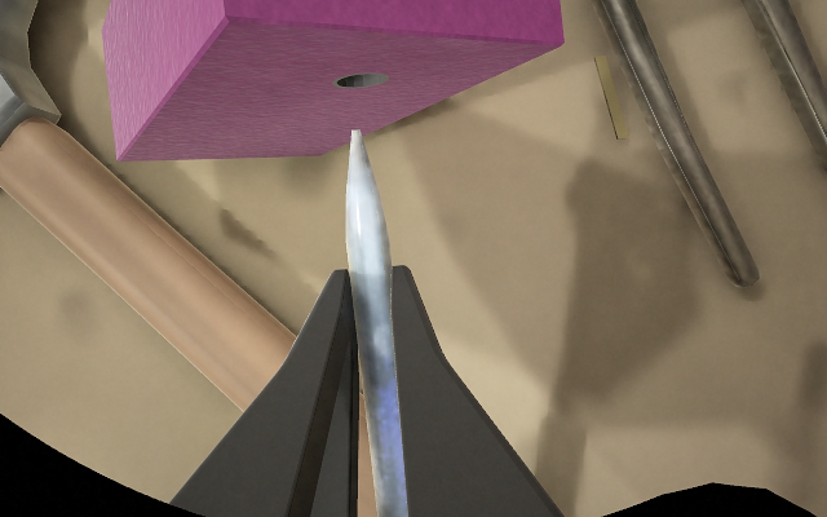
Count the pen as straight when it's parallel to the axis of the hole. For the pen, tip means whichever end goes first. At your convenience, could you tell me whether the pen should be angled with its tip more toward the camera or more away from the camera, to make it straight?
Away
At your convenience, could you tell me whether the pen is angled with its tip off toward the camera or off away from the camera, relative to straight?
Toward
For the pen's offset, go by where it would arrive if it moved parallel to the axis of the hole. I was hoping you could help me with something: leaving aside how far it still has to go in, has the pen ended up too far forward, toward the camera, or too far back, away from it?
forward
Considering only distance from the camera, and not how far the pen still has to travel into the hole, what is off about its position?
It is too close to the camera
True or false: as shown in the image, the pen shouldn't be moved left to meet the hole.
True
